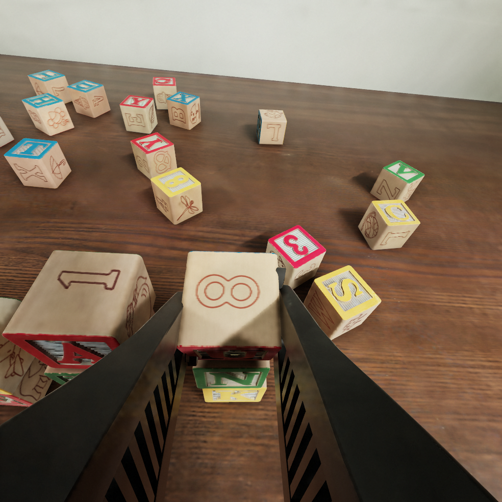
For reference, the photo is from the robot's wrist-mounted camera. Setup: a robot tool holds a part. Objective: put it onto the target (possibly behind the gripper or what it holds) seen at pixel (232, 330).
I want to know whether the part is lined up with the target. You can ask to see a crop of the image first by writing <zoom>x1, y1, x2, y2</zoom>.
<zoom>150, 270, 350, 470</zoom>
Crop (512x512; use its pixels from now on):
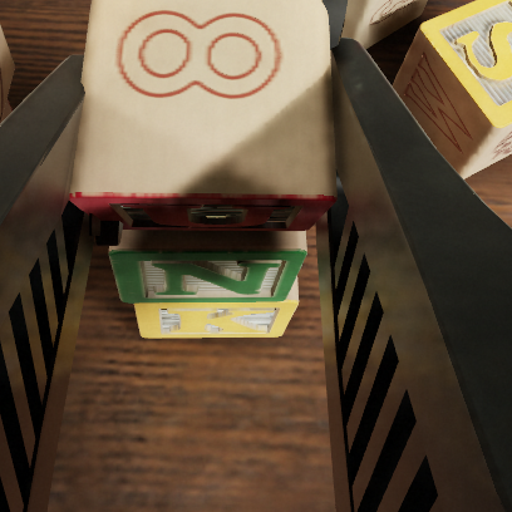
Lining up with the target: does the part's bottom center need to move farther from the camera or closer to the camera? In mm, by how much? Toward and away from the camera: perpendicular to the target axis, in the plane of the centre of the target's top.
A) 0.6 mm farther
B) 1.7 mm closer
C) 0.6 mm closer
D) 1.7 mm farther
B
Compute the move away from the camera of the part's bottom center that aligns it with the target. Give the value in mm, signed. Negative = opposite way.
-1.7
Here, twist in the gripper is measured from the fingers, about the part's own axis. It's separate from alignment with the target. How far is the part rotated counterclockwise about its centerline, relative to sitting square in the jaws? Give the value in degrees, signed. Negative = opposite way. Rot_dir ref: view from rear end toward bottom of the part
-1.5
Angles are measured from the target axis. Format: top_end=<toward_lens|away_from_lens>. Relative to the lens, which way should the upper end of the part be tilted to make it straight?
top_end=away_from_lens
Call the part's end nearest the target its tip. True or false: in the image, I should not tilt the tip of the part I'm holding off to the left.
False
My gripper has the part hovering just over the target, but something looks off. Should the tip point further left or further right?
Further left.
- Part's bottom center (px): (210, 127)
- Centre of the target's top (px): (211, 154)
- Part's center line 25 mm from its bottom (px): (208, 76)
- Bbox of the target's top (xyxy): [107, 69, 308, 253]
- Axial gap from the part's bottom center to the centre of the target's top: 6.1 mm
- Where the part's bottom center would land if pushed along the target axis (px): (209, 144)
